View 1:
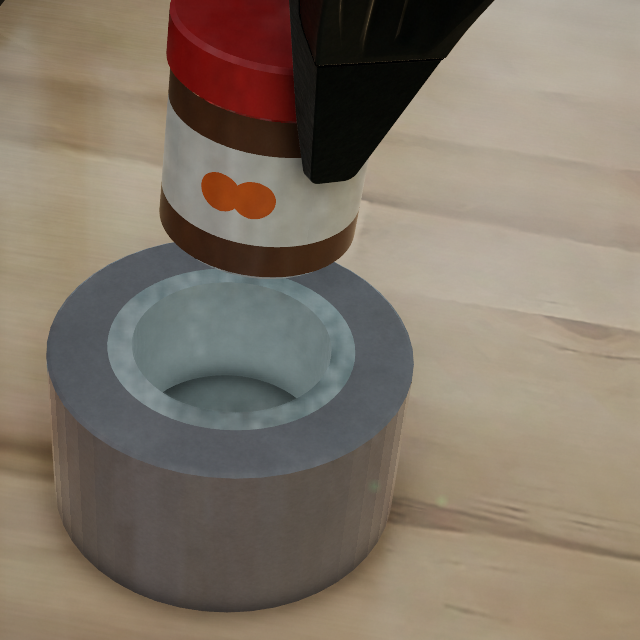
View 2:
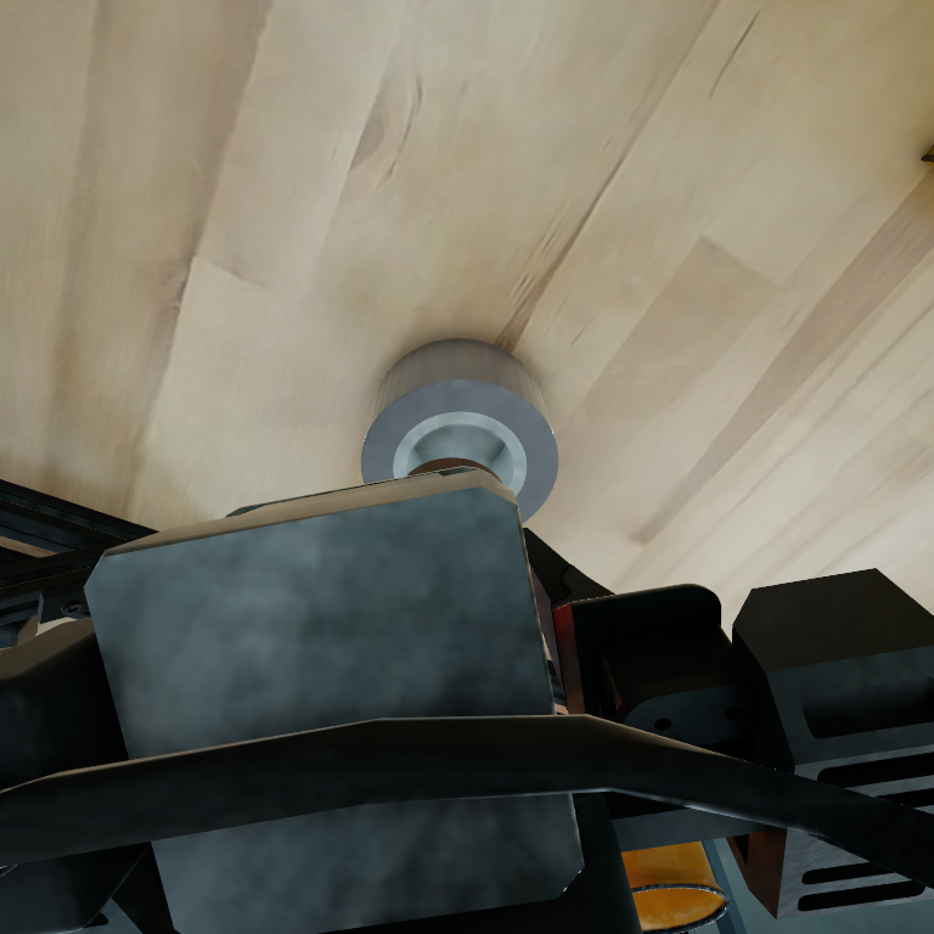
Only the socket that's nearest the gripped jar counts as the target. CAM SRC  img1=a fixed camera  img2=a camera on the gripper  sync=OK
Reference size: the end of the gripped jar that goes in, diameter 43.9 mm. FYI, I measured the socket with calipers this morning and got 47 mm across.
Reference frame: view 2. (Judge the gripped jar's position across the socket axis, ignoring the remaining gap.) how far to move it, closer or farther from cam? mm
farther, 5.7 mm
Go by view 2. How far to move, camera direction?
5.7 mm away from the camera.
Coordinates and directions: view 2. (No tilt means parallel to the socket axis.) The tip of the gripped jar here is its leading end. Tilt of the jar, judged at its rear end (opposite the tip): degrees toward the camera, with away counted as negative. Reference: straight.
3.2°
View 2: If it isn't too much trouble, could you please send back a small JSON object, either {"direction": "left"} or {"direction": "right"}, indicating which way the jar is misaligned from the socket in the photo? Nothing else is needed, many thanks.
{"direction": "left"}
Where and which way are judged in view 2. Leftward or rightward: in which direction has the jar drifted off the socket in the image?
Leftward
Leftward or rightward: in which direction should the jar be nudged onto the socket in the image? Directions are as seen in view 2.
Rightward
